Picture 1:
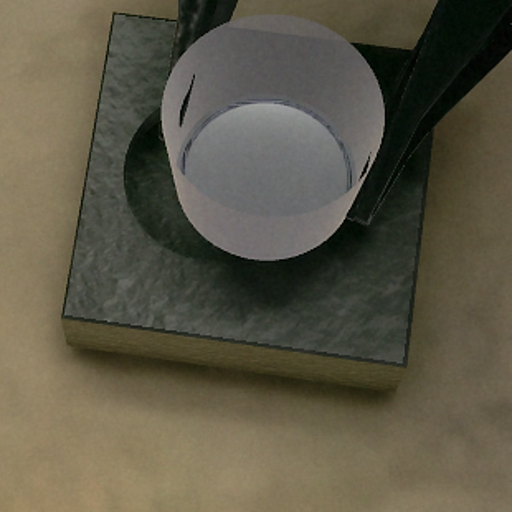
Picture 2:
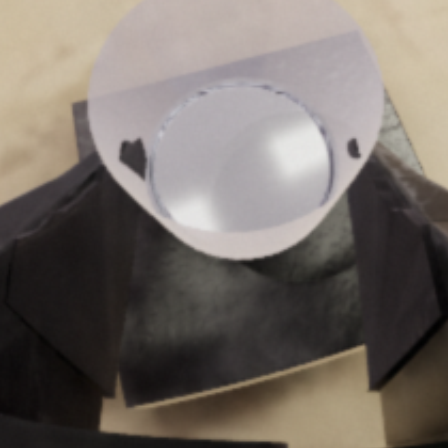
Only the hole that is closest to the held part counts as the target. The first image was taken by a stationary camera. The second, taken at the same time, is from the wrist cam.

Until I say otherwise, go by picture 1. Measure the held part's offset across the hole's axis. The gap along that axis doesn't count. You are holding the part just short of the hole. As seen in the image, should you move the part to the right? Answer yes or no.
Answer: No

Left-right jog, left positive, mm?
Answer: 15.3 mm

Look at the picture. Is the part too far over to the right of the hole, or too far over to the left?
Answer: right

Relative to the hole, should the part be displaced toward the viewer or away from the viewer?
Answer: Away from the viewer

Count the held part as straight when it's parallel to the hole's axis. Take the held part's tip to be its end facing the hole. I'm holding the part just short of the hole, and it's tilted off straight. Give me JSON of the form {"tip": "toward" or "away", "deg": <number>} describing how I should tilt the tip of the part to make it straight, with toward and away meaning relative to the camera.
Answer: {"tip": "away", "deg": 3}
